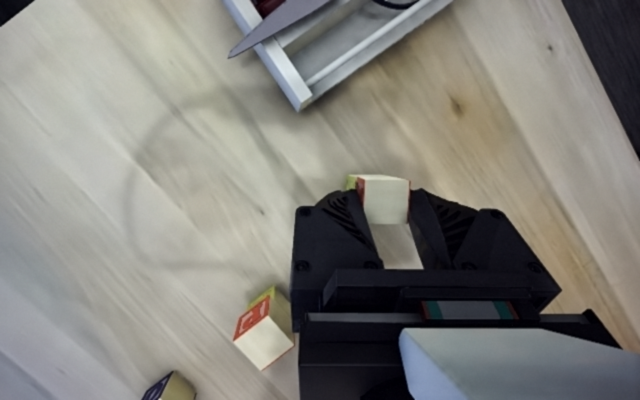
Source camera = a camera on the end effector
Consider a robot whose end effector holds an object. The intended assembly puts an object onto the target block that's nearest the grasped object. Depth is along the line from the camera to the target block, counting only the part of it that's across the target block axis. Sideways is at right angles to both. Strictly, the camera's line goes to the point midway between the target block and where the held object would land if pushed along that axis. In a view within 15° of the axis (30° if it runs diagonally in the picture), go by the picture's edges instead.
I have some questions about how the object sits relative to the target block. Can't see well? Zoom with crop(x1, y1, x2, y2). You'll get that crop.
crop(330, 150, 430, 250)
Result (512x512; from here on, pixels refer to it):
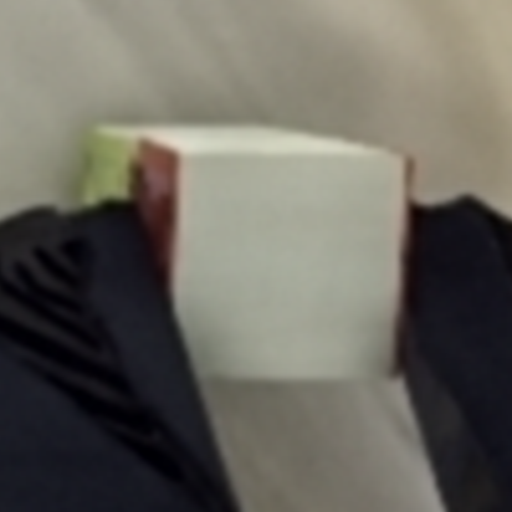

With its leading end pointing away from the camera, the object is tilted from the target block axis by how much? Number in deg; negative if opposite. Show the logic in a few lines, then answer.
Leading end at (236, 237)
20 mm back along its center line: (270, 257)
If it were straight, that would be at (285, 258)
The difference has a component of 13.3 px towards the camera
At about 7.19 px/mm, that's 13.3 / 7.19 = 1.8 mm
Its rear end leans asin(1.8 / 20) = 5° that way, so its leading end points away from the camera
So: 5

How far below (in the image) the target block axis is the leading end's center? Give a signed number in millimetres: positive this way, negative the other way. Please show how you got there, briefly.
Leading end at (236, 237), target block at (224, 236)
Gap along the axis ≈ 3.8 mm
Pushed straight on, it lands at (228, 234)
Its miss has a component of 3.3 px up in the image
Scale that way ≈ 6.79 px/mm
Offset = 3.3 / 6.79 = 0.5 mm
So: -0.5
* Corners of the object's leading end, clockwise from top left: (137, 136), (345, 140), (333, 337), (129, 333)
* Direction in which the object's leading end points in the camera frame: [-0.03, -0.14, 0.99]
